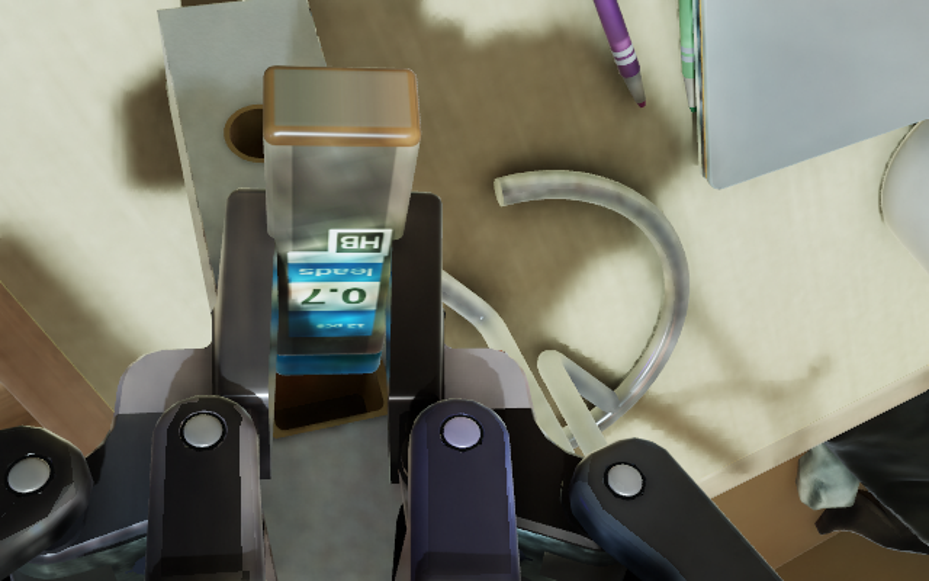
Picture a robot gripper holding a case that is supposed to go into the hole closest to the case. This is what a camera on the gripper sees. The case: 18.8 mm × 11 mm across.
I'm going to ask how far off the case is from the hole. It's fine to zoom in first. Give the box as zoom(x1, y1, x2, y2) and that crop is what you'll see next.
zoom(110, 160, 520, 570)
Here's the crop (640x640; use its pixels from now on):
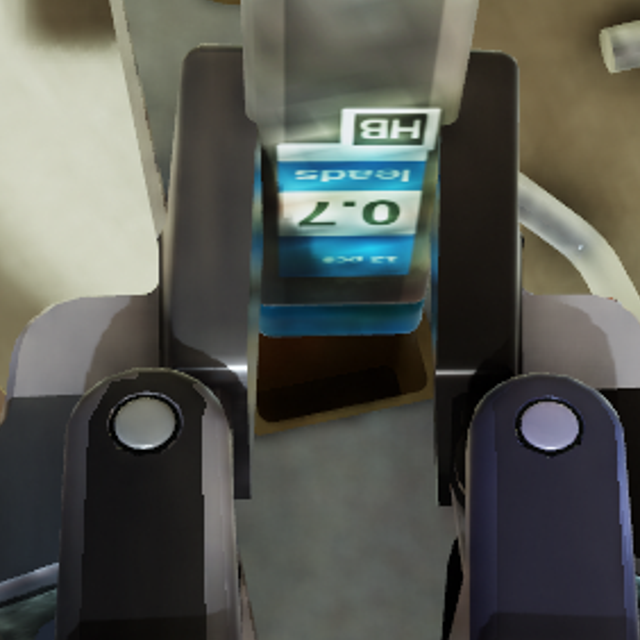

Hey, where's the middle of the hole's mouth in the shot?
(334, 357)

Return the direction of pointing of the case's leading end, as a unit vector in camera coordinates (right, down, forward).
[-0.14, 0.46, 0.88]

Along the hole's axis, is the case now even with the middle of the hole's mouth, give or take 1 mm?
No

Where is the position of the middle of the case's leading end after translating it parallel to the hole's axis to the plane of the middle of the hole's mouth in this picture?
(331, 368)

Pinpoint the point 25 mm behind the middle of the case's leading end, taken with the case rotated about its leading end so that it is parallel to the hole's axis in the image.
(345, 189)

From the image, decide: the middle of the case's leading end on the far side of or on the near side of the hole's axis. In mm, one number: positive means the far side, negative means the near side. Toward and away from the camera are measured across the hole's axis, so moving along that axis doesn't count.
-1.6

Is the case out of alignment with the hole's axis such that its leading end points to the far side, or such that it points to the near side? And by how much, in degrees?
2° to the far side

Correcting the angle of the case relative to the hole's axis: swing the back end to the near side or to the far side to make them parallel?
Far side

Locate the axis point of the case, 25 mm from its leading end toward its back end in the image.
(343, 196)

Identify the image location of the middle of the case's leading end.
(337, 296)

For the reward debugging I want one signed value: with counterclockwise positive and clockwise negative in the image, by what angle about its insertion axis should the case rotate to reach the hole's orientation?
11°

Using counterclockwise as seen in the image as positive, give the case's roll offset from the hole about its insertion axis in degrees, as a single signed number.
-11

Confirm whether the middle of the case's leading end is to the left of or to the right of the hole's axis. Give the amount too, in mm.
0.3 mm left

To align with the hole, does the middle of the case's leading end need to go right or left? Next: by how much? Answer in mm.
0.3 mm right

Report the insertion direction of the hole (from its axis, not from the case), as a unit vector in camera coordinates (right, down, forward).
[-0.15, 0.48, 0.86]
